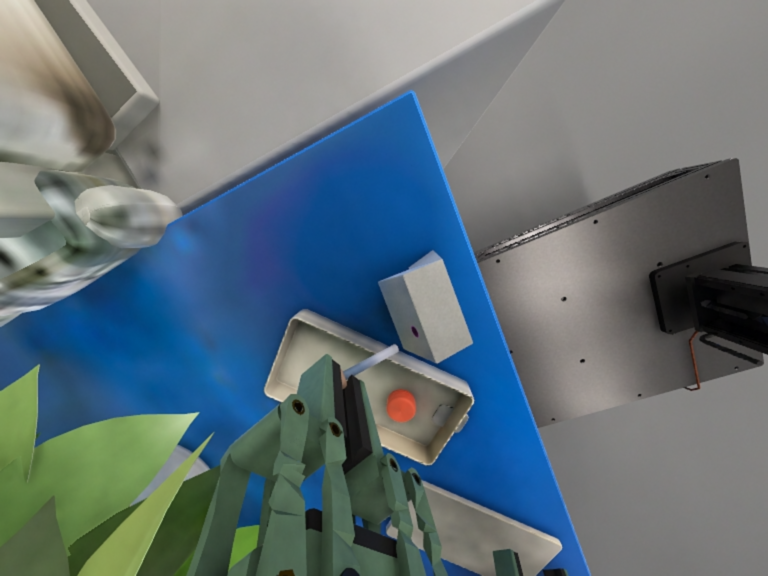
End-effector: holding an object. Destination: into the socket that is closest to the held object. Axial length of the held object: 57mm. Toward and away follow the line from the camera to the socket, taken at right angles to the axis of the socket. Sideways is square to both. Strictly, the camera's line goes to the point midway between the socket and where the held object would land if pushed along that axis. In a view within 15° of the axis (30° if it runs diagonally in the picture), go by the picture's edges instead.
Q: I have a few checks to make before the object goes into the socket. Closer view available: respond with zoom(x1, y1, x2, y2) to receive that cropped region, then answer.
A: zoom(350, 280, 450, 380)
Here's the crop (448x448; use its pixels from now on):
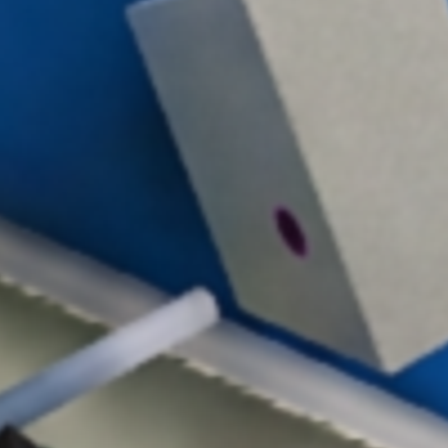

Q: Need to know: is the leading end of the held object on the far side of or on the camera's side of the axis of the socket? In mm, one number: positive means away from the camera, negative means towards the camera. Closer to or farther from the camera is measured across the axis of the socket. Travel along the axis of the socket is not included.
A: 14.9

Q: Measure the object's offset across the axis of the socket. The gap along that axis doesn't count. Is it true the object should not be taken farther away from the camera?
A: Yes

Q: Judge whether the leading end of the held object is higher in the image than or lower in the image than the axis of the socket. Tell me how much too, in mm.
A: Lower, 4.3 mm

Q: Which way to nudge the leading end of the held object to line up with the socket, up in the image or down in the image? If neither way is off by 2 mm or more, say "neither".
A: Up
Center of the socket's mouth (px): (290, 231)
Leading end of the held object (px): (212, 302)
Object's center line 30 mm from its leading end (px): (40, 391)
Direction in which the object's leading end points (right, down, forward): [0.88, -0.37, 0.31]
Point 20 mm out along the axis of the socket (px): (174, 289)
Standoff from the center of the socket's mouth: 11.7 mm
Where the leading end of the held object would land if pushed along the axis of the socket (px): (274, 271)
